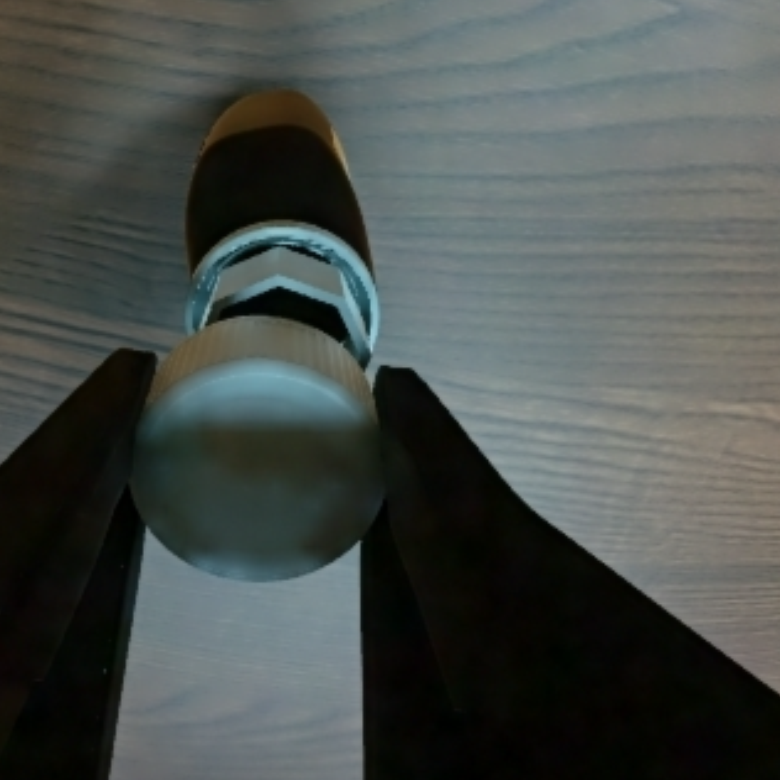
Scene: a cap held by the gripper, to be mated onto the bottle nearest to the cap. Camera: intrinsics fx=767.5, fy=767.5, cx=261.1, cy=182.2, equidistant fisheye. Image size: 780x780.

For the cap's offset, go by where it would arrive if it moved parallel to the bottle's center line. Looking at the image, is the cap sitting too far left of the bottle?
Yes

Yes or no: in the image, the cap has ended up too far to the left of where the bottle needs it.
Yes

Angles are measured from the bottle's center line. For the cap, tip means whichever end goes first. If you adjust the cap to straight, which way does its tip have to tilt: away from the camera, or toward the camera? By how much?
Toward the camera, 7 degrees

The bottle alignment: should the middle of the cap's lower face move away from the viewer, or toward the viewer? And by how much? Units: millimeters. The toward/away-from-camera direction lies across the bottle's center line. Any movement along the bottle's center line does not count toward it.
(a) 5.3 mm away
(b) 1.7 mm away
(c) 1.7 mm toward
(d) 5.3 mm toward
d
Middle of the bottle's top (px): (281, 359)
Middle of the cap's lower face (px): (260, 424)
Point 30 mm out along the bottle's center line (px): (278, 489)
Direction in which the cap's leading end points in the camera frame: [0.02, -0.11, 0.99]
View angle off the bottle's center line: 26 deg
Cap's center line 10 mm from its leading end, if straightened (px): (257, 468)
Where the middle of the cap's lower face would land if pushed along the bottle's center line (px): (262, 392)
